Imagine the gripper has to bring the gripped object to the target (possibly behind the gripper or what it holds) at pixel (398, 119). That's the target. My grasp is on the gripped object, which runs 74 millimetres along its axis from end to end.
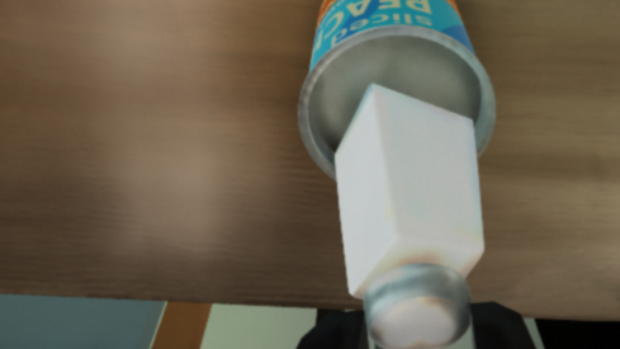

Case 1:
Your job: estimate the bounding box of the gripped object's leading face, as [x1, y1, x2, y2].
[330, 81, 473, 184]
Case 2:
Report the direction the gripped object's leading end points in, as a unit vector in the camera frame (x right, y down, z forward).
[-0.12, -0.63, 0.77]
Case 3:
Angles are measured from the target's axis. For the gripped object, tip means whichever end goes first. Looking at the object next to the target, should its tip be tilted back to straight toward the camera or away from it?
Its tip should be tilted back away from the camera.
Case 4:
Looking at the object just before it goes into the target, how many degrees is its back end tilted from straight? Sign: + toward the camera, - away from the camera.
-7°
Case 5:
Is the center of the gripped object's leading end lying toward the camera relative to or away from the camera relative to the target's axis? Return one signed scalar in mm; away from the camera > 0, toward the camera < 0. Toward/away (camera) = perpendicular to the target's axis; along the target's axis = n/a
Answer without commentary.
3.8
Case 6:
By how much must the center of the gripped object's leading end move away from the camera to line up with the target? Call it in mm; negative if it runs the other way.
-3.8
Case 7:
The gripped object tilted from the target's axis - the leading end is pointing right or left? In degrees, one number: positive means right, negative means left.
-1
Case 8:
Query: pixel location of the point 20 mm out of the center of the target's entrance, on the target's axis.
(402, 152)
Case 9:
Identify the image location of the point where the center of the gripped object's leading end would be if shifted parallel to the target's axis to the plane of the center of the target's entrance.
(400, 128)
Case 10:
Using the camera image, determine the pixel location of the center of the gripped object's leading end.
(401, 137)
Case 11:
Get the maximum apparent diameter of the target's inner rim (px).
181 px
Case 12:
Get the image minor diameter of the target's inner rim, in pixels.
154 px
